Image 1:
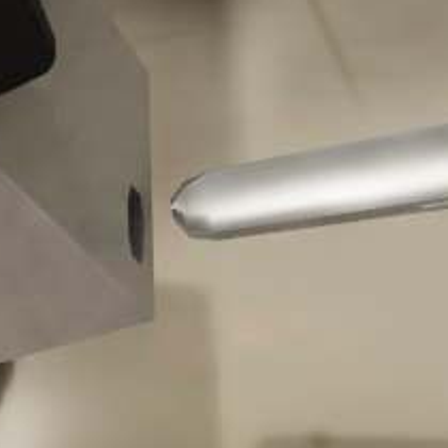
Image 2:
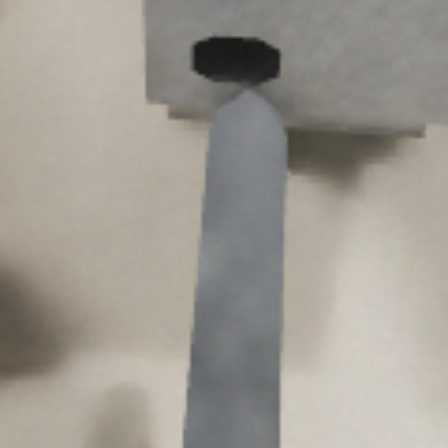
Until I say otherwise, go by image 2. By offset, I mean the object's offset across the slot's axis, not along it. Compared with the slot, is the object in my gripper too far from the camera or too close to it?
It's too far from the camera.
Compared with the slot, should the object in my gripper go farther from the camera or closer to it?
It should go closer to the camera.
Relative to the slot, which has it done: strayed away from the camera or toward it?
away
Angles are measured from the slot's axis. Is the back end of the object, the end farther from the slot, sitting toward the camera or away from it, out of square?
Away from it
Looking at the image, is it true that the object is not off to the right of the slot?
No
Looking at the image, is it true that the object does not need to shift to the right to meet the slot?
Yes
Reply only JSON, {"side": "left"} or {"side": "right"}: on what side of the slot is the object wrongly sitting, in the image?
{"side": "right"}
